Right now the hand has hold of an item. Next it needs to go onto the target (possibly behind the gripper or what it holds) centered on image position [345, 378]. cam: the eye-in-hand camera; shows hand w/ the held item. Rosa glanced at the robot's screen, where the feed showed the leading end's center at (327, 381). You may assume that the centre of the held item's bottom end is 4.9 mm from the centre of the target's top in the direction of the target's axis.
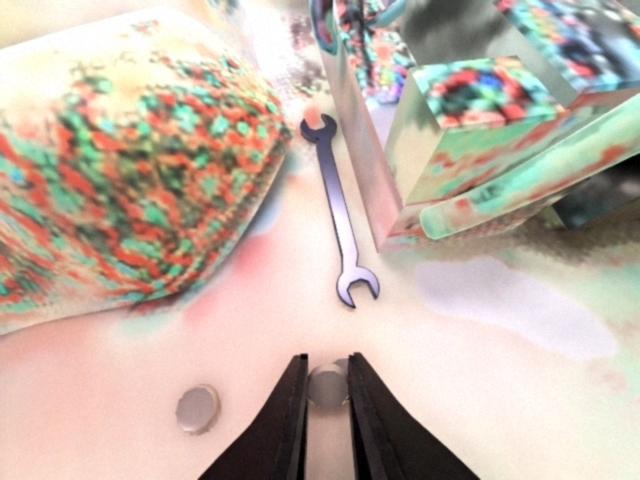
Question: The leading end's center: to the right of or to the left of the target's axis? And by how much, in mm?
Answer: 7 mm left
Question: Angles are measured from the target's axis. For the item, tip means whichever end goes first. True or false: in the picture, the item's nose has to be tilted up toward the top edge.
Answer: False
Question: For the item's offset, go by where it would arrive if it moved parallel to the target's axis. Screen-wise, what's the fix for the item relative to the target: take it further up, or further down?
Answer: Take it further up on the screen.
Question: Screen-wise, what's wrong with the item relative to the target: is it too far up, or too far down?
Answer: It's too far down on the screen.
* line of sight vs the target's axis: 7°
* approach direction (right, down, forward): [0.01, 0.42, 0.91]
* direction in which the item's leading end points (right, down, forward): [0.00, -0.07, 1.00]
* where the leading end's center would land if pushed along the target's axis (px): (327, 380)
